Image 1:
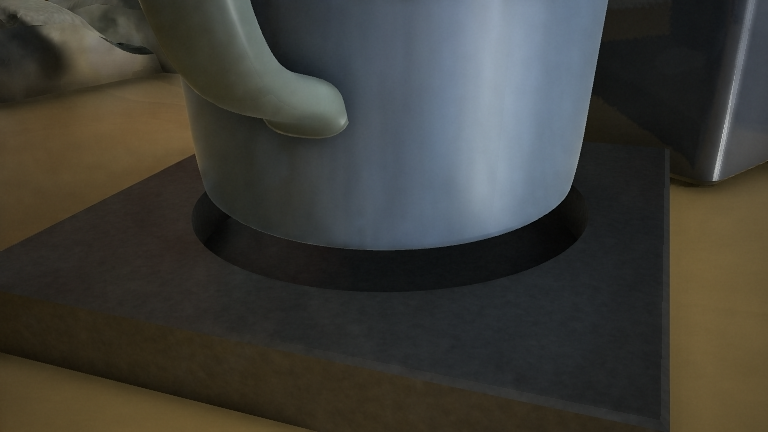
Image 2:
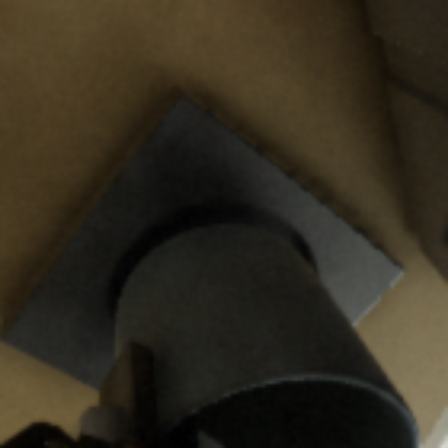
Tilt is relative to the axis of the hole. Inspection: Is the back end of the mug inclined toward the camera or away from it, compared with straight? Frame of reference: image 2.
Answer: The back end is inclined 2.6° away from the camera.
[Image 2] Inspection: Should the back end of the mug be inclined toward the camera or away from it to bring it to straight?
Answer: The back end should be inclined 2.6° toward the camera.
